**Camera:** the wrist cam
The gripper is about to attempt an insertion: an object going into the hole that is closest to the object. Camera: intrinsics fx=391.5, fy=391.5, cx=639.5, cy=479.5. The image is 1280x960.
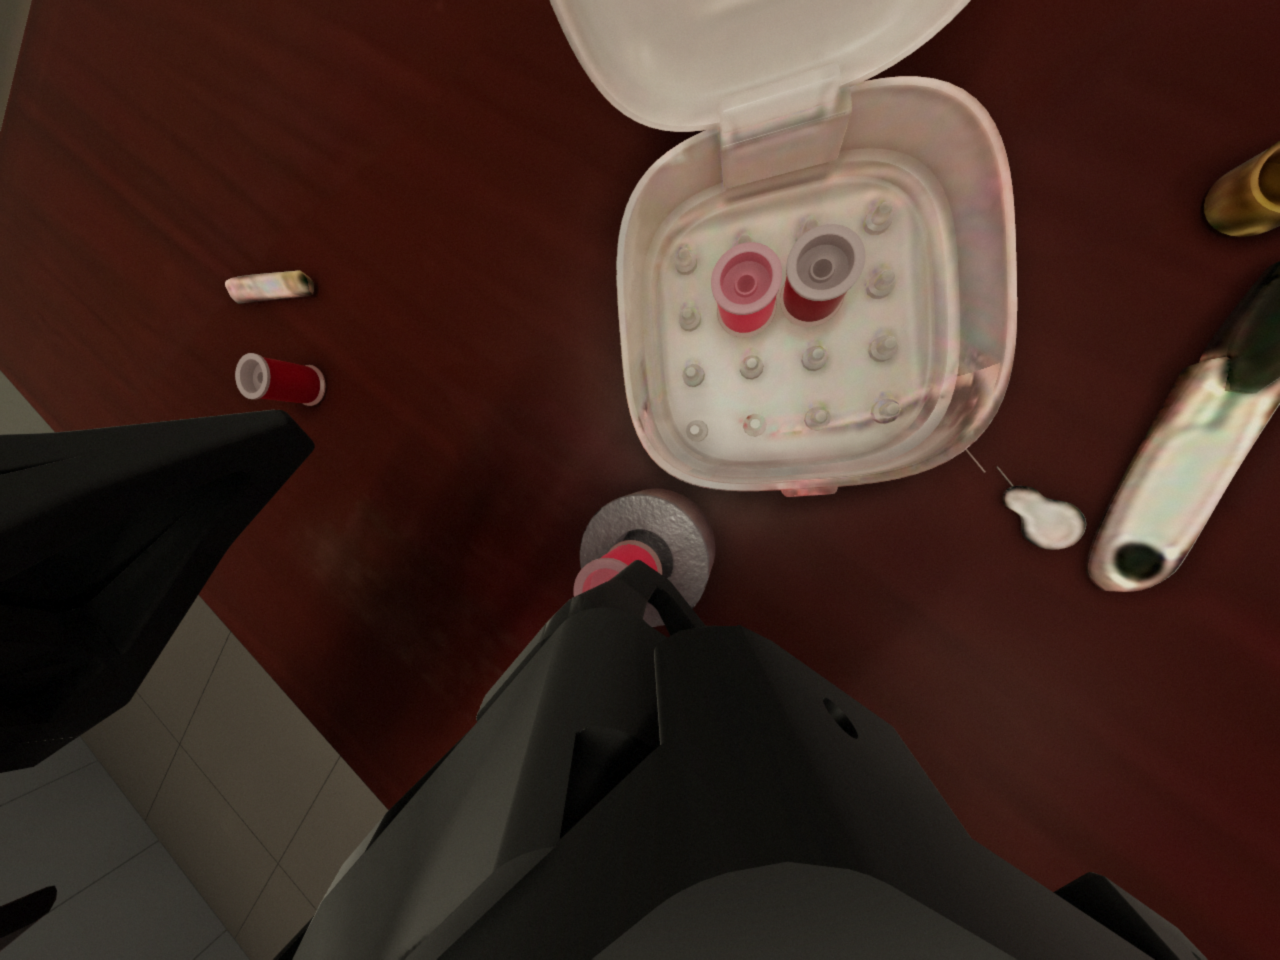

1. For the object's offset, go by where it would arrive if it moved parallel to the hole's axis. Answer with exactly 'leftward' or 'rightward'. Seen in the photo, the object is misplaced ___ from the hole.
leftward

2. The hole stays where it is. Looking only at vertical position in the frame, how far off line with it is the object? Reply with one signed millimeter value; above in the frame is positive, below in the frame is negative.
-3 mm

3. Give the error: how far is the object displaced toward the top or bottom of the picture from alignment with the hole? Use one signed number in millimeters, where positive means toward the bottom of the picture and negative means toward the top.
+3 mm
